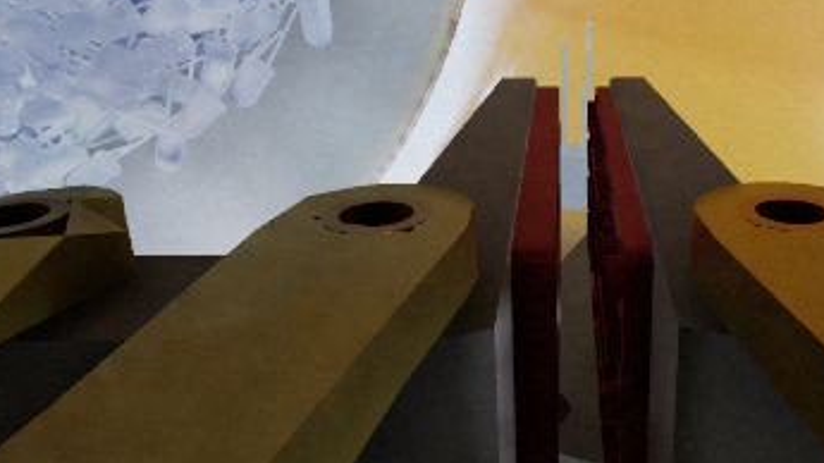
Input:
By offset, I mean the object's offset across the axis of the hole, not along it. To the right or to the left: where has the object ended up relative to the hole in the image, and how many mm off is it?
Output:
To the right, 4.1 mm
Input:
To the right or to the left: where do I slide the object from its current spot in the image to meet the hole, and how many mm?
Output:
To the left, 4.1 mm
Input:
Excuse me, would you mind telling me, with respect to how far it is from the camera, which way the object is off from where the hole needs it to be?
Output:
Too far from the camera
